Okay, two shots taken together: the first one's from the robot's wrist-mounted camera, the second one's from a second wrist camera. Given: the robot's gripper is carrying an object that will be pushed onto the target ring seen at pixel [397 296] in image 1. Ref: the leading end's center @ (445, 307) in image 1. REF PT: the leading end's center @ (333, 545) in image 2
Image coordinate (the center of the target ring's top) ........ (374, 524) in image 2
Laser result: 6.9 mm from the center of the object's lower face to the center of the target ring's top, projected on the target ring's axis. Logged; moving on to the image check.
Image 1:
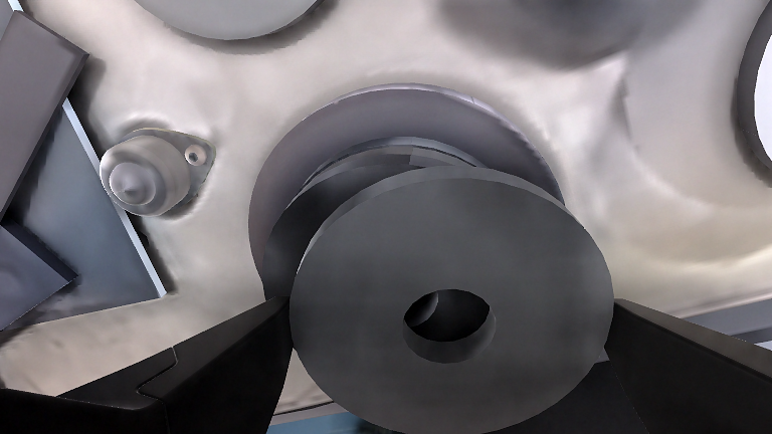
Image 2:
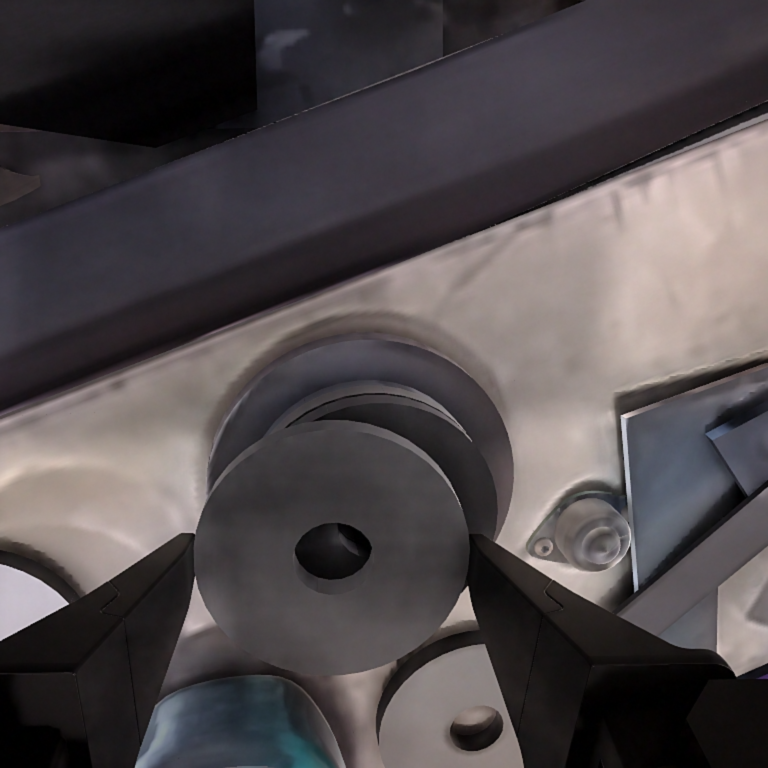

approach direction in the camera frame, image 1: [0.11, -0.43, 0.90]
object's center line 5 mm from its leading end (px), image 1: (447, 320)
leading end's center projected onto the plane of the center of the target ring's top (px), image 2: (330, 533)
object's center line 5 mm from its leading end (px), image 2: (333, 554)
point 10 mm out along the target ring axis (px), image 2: (379, 541)
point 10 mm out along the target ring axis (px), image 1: (393, 320)
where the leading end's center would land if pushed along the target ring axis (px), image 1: (445, 291)
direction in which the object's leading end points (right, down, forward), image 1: [0.02, -0.43, 0.90]

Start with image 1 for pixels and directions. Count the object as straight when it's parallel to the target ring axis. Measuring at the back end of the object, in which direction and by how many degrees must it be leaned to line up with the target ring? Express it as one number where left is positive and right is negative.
+5°

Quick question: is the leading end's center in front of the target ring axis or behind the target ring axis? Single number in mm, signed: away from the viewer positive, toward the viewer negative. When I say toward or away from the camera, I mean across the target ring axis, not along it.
-2.8

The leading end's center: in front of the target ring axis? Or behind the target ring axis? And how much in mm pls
in front, 2.8 mm
